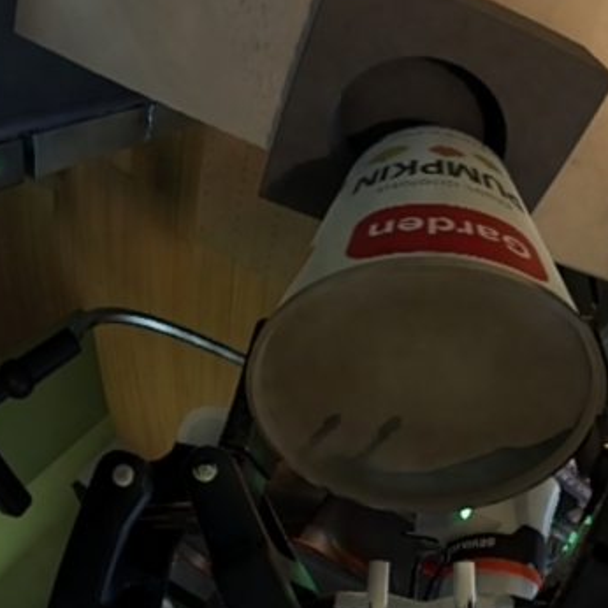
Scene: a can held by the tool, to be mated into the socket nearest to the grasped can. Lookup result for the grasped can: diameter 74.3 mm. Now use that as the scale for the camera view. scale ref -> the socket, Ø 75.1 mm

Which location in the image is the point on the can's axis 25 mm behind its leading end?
[428, 240]

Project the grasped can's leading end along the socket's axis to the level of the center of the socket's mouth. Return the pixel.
[428, 191]

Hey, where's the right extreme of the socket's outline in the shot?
[506, 145]

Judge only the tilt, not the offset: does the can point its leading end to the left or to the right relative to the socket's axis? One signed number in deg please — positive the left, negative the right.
0

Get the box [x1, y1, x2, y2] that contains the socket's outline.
[327, 56, 506, 215]

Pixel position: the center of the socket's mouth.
[416, 142]

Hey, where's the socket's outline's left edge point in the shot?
[327, 140]

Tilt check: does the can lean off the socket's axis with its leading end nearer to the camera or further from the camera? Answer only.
further

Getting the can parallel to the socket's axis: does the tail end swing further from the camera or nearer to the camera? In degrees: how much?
14 degrees further

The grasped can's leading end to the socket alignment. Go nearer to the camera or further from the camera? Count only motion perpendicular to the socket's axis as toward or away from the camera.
nearer

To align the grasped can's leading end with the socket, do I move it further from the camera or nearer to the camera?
nearer

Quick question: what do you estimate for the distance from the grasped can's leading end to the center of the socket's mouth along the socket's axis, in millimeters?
16.9

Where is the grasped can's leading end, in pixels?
[428, 214]

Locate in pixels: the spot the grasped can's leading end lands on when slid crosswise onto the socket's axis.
[415, 163]

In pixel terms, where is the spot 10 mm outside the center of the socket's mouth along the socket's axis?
[416, 154]
